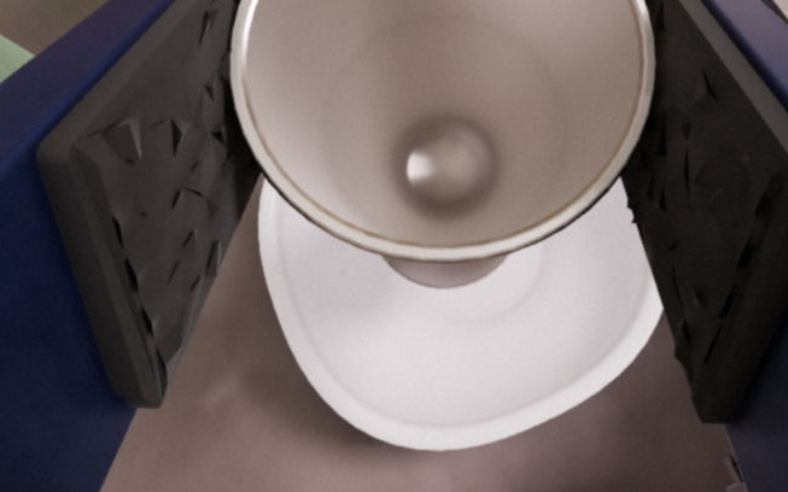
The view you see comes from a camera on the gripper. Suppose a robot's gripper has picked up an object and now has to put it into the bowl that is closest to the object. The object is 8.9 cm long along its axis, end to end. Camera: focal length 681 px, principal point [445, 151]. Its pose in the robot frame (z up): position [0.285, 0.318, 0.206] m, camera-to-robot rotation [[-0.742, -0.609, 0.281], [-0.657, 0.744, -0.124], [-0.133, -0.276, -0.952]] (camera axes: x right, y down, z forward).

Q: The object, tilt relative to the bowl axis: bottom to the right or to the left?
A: left

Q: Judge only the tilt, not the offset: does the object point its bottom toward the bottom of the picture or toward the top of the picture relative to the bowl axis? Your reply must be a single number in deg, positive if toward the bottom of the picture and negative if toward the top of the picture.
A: -1

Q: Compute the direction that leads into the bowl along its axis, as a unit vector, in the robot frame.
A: [0.00, 0.00, -1.00]

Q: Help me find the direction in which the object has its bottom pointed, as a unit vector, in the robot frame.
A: [0.12, 0.08, -0.99]

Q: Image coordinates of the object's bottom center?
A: [444, 210]

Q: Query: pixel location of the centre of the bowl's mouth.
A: [454, 226]

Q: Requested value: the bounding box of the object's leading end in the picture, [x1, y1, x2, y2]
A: [367, 135, 522, 289]

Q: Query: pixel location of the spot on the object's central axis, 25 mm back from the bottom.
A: [446, 187]

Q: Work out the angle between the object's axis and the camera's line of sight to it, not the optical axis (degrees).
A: 10

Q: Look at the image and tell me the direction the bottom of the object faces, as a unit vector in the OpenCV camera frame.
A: [-0.01, 0.26, 0.97]

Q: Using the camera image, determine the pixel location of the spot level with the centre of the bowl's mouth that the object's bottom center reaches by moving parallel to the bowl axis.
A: [455, 226]
